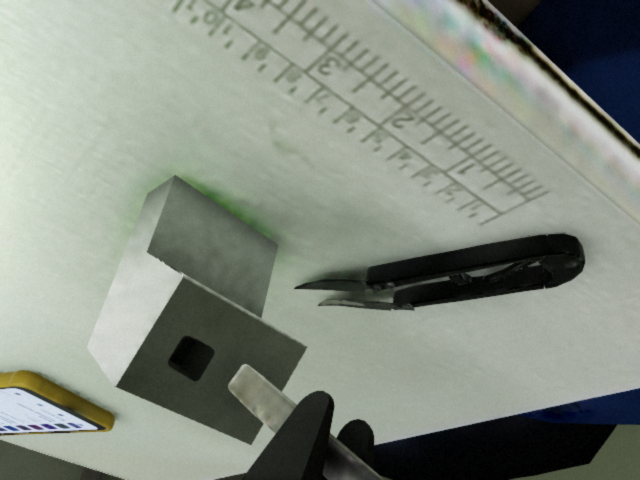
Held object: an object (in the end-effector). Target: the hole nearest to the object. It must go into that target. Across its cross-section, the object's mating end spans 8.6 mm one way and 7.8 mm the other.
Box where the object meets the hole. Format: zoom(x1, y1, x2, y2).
zoom(120, 260, 310, 450)
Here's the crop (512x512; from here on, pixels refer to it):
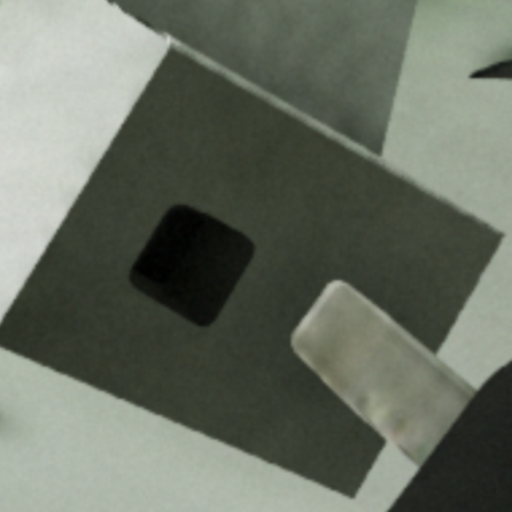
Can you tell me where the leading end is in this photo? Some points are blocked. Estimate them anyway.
(319, 315)
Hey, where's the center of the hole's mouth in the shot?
(192, 265)
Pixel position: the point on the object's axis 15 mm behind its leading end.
(391, 377)
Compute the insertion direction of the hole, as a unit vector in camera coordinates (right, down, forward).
[-0.52, -0.17, 0.84]
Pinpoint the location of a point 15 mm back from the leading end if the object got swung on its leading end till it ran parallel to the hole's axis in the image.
(393, 378)
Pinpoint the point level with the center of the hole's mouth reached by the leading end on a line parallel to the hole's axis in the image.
(256, 262)
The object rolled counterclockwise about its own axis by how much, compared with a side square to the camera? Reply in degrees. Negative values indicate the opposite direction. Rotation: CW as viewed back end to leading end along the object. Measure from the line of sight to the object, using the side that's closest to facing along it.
5
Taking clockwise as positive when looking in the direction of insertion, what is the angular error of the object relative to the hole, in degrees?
7°
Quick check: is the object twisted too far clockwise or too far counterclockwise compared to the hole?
clockwise
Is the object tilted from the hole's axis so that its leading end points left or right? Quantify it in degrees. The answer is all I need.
1° right
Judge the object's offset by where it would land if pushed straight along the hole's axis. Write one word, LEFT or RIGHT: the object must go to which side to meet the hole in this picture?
LEFT
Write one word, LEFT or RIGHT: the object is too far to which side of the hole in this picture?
RIGHT
